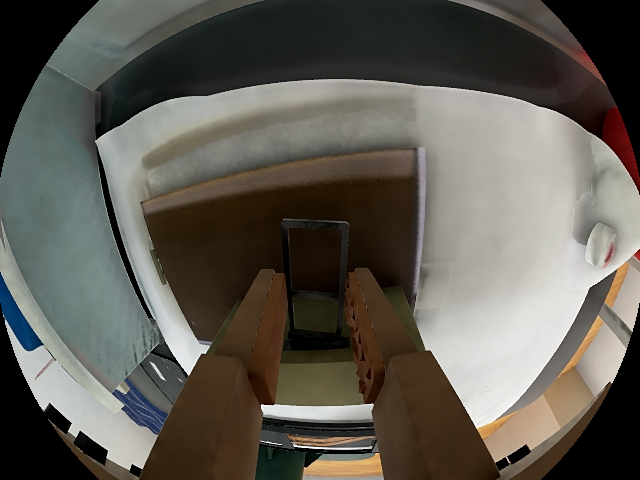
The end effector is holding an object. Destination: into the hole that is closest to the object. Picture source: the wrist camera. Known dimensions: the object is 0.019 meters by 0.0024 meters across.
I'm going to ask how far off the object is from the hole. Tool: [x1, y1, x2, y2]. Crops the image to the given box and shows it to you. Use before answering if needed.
[220, 180, 410, 370]
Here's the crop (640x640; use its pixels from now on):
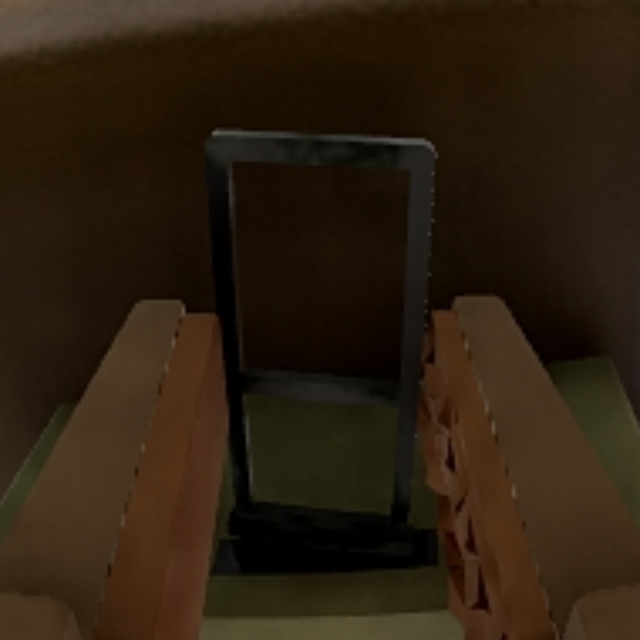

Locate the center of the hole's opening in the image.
(323, 554)

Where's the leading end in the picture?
(321, 539)

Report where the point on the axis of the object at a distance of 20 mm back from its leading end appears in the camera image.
(319, 386)

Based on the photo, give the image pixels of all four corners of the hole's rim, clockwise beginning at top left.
(229, 540), (426, 530), (427, 565), (221, 573)

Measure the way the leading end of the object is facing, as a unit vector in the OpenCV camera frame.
[0.00, 0.92, 0.39]

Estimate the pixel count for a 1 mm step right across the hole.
9.5

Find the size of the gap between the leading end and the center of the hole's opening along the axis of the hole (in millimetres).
2.4 mm

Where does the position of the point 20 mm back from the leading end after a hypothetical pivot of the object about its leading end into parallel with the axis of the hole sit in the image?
(281, 385)

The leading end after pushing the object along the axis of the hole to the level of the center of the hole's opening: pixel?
(325, 554)

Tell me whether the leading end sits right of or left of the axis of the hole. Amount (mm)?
right, 0.1 mm

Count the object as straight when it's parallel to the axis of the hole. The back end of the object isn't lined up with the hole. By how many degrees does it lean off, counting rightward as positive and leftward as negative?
+9°

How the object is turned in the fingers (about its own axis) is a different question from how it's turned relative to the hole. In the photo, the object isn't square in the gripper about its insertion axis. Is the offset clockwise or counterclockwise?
Clockwise

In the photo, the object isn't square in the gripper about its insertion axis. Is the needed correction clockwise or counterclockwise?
Counterclockwise

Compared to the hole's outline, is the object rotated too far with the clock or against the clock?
with

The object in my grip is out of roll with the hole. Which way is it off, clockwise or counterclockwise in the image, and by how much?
Clockwise, by 4°.

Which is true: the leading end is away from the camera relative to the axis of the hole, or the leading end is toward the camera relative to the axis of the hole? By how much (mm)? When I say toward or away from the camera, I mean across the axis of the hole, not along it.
toward, 0.1 mm

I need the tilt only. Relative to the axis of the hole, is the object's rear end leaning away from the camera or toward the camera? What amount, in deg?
toward, 4°
